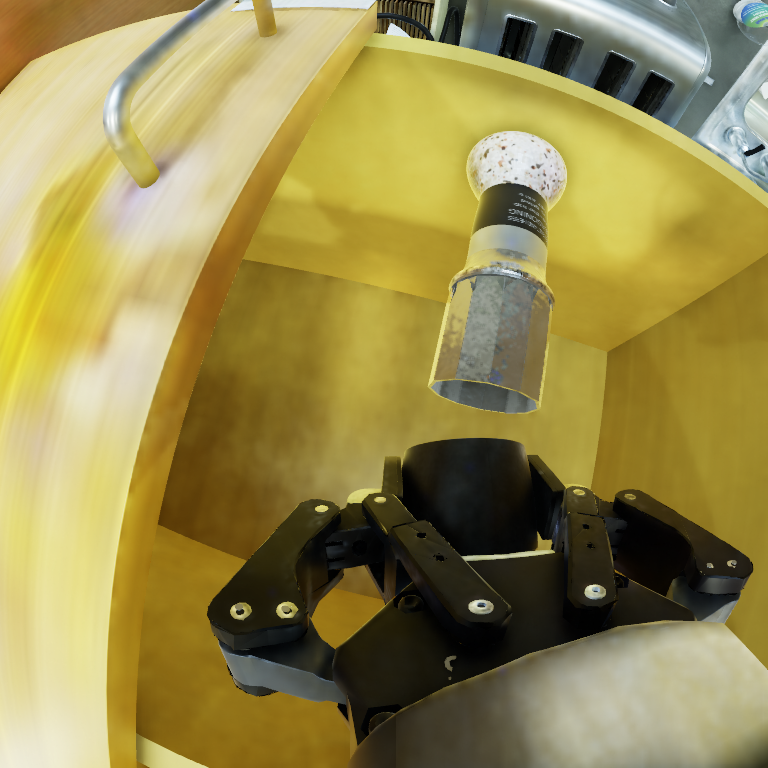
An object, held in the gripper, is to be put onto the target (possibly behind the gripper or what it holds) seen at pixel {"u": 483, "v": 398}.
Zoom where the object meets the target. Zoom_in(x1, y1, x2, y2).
zoom_in(370, 330, 640, 600)
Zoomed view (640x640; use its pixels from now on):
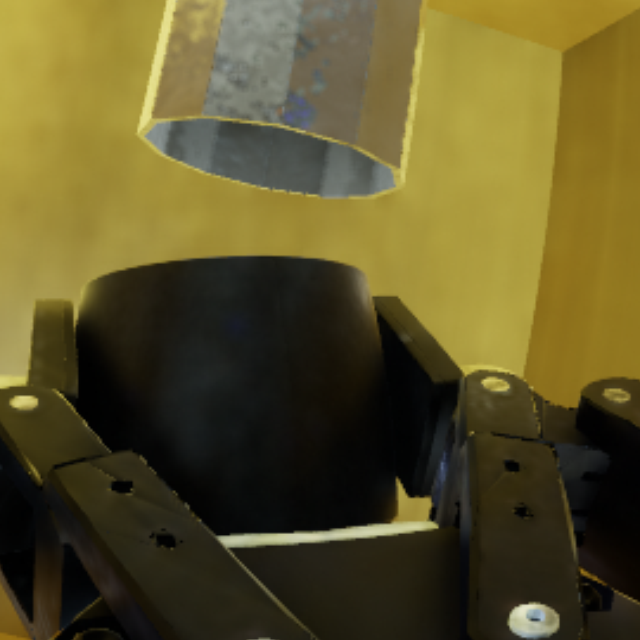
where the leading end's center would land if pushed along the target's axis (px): (251, 157)
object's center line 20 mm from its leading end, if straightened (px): (198, 395)
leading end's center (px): (224, 285)
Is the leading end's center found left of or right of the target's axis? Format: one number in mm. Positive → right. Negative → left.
-3.4
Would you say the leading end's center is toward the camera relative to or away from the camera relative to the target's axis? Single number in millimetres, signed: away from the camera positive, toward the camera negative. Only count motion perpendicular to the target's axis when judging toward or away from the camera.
-0.8
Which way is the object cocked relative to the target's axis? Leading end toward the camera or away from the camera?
away
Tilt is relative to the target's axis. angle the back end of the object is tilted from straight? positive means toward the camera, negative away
+5°
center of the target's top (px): (269, 162)
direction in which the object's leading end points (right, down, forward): [0.01, -0.94, 0.35]
